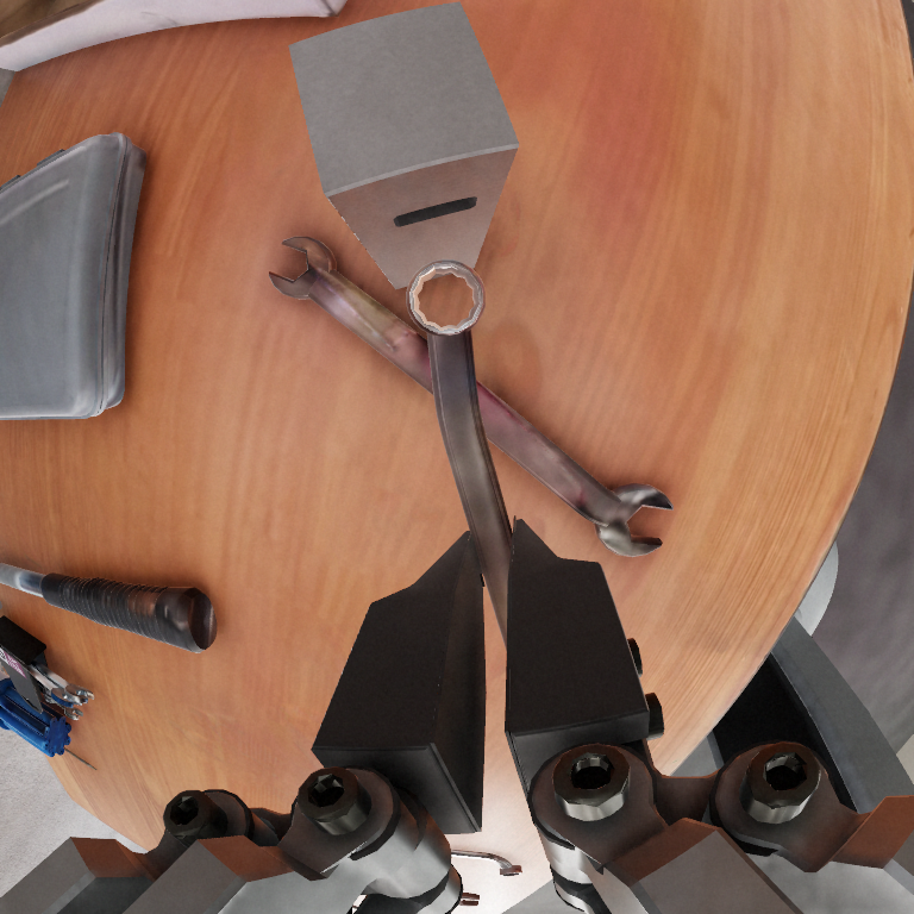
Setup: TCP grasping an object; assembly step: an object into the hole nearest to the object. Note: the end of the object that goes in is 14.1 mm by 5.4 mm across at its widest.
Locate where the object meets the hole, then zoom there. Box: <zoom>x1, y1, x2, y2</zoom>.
<zoom>300, 170, 680, 550</zoom>
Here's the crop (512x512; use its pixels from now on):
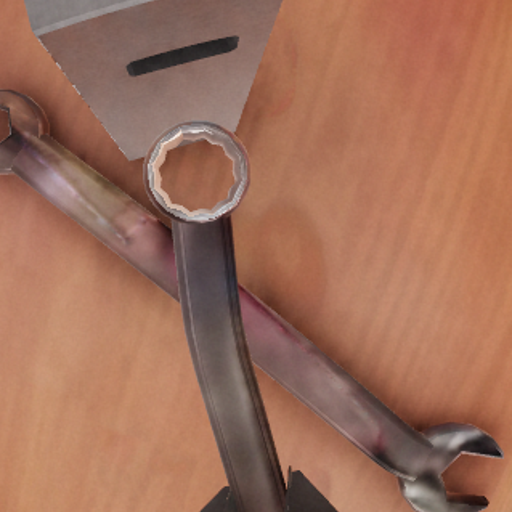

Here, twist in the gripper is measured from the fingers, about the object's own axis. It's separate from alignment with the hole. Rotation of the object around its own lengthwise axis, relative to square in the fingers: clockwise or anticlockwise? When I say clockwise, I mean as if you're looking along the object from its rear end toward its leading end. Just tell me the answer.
Clockwise

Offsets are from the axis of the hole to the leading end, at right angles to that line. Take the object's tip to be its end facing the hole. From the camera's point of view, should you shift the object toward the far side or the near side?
The far side
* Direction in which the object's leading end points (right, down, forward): [-0.27, -0.94, -0.23]
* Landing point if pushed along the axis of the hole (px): (161, 51)
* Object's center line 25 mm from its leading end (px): (232, 301)
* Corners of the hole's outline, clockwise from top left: (124, 63), (240, 33), (236, 50), (130, 78)

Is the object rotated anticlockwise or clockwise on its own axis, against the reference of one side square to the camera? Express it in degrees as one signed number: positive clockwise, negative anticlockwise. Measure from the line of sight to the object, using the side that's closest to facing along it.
2

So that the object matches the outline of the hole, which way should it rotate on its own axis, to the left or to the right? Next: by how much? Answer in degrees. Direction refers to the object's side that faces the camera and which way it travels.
0 degrees
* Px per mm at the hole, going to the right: 7.1
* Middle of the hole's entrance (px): (182, 55)
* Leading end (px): (182, 123)
